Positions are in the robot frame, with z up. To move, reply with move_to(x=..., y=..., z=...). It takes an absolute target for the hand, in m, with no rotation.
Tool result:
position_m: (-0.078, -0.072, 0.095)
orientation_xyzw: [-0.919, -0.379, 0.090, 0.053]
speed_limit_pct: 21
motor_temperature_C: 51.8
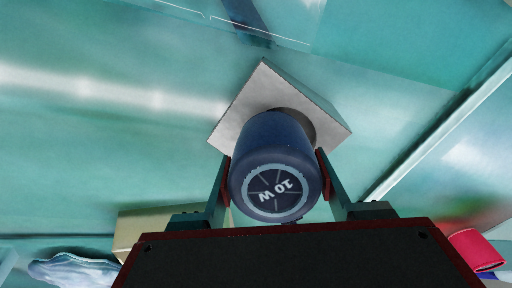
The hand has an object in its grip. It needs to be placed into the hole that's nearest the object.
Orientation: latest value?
[-0.919, -0.379, 0.090, 0.053]
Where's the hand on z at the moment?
0.095
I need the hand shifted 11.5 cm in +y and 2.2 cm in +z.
move_to(x=-0.078, y=0.043, z=0.117)
